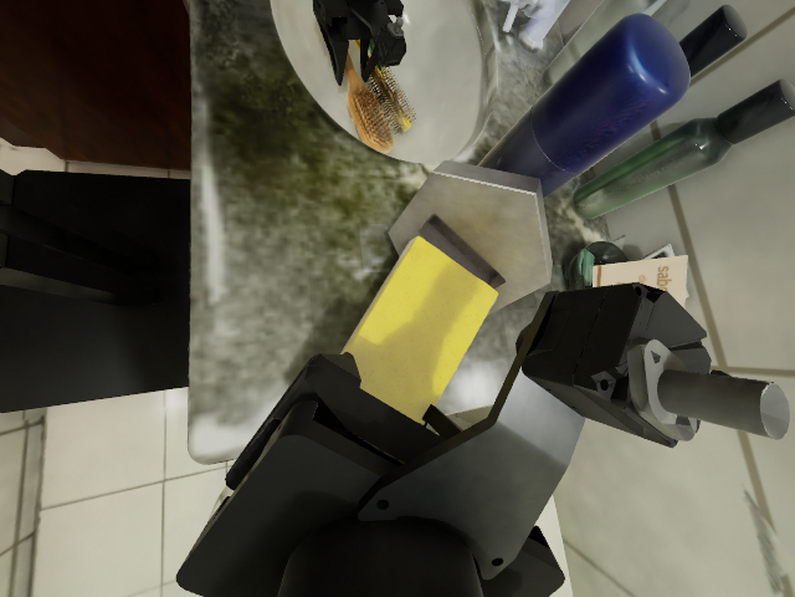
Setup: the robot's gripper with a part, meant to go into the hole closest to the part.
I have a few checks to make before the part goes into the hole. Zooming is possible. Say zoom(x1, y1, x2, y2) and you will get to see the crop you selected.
zoom(300, 140, 610, 450)
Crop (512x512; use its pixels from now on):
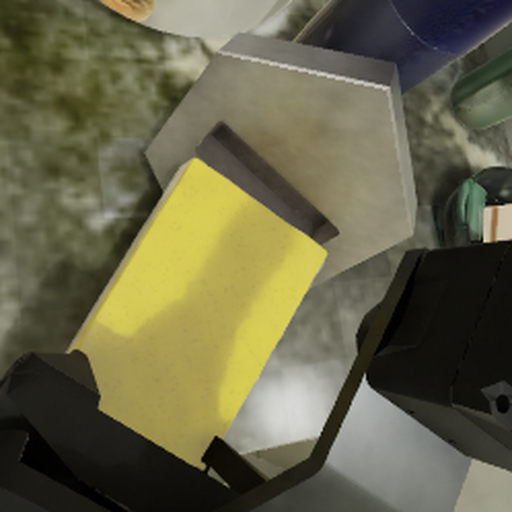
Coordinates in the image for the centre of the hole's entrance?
(265,190)
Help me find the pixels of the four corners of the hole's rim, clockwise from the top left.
(220,118), (342,232), (306,254), (192,150)
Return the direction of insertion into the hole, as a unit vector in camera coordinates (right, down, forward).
[0.45, -0.63, 0.64]
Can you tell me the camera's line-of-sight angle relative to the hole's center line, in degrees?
35°
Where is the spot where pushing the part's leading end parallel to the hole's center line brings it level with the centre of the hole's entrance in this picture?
(264,190)
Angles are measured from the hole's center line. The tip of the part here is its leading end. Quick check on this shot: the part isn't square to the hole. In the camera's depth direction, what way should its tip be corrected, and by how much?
Away from the camera, 35°
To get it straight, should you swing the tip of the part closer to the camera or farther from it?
farther
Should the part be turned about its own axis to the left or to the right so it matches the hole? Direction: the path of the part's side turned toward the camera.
Left
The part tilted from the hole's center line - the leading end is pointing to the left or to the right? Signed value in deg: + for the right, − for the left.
2
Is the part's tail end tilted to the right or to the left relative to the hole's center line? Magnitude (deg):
Left, 2°
